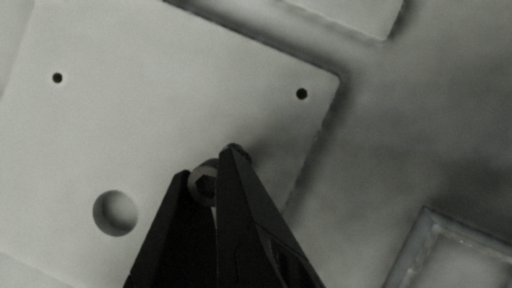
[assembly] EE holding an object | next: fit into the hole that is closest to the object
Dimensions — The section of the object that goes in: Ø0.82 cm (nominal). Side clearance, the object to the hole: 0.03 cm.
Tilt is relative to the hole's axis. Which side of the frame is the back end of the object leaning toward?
Left
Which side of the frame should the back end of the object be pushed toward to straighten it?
Right
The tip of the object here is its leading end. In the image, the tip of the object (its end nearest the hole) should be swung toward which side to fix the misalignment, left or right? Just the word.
left
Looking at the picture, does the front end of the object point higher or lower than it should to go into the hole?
higher
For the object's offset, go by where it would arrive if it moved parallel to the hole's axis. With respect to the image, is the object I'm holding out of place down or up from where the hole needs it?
down
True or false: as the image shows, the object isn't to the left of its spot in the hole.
True
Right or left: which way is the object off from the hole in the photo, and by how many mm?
Right, 2.9 mm
